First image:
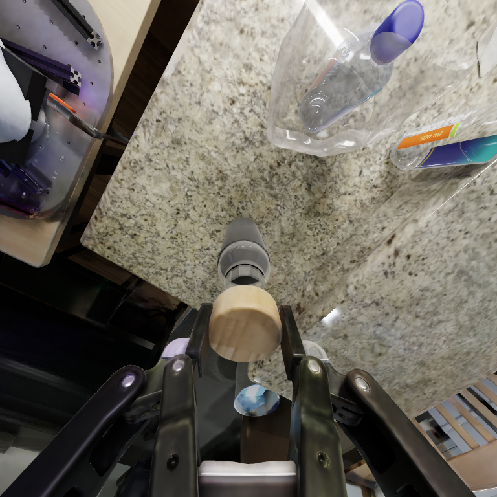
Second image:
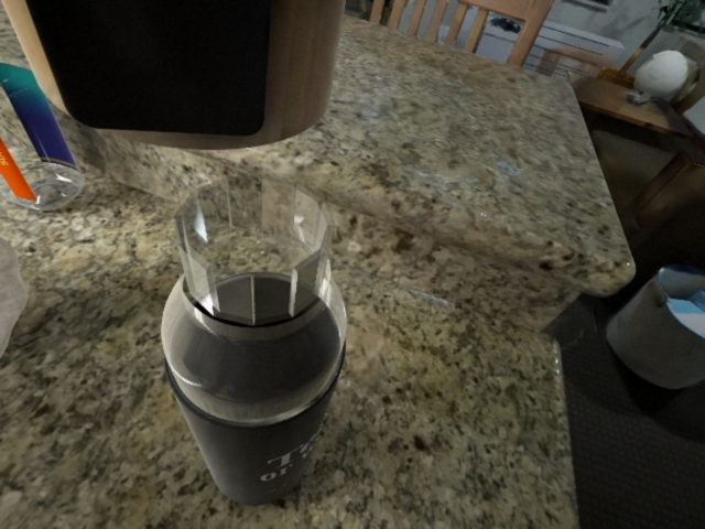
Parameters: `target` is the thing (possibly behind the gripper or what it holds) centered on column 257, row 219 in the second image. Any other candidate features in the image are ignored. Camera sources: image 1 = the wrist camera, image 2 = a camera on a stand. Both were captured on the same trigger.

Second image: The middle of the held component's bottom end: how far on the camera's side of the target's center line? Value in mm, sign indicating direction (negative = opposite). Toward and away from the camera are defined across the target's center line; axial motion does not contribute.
+2.3
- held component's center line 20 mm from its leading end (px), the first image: [244, 333]
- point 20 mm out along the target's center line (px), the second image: [256, 157]
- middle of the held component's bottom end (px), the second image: [200, 77]

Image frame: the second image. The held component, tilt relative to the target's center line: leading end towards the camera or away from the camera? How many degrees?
away, 1 degree
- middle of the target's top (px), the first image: [245, 293]
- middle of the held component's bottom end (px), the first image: [244, 311]
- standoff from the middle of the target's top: 38.5 mm

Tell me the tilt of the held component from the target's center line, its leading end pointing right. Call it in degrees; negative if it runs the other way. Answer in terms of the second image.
-1
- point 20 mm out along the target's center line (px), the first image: [245, 306]
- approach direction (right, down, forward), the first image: [-0.04, -0.35, 0.94]
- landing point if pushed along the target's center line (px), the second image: [219, 226]
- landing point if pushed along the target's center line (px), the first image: [244, 284]
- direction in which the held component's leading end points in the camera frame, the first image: [-0.02, -0.37, 0.93]

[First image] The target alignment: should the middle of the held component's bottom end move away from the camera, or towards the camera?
away

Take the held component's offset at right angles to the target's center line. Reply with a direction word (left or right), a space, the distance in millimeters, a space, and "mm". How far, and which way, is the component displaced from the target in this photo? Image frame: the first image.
left 0.8 mm

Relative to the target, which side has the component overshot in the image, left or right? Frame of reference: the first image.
Left
